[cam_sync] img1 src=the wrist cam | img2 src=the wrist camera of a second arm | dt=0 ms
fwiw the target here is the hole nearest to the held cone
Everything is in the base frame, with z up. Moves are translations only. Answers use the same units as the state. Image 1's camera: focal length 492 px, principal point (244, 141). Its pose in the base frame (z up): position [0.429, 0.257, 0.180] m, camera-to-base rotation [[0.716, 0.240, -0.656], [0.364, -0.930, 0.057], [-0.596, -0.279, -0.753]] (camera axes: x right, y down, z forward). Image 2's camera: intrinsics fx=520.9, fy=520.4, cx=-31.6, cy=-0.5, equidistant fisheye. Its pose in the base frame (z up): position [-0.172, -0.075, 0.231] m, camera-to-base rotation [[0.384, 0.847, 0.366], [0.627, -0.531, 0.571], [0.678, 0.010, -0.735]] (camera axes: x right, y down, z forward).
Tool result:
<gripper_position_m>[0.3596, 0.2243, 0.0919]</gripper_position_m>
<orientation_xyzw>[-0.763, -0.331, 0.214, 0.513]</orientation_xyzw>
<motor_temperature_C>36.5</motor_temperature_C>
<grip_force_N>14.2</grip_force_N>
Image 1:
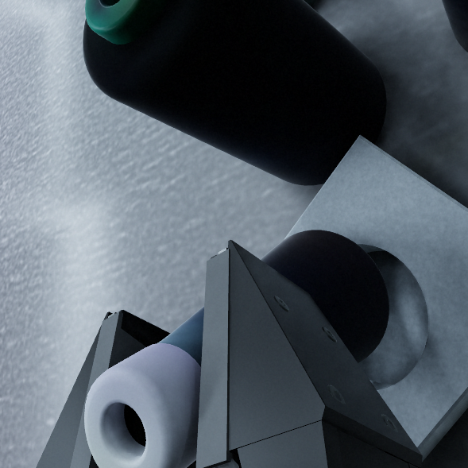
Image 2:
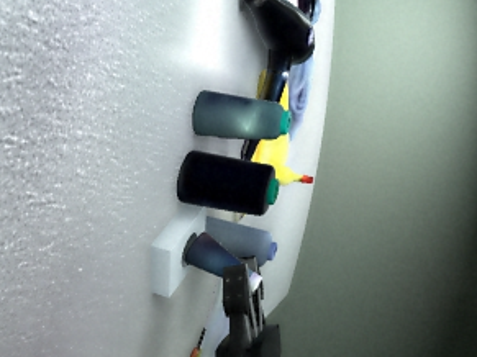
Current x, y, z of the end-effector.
[0.3596, 0.2243, 0.0919]
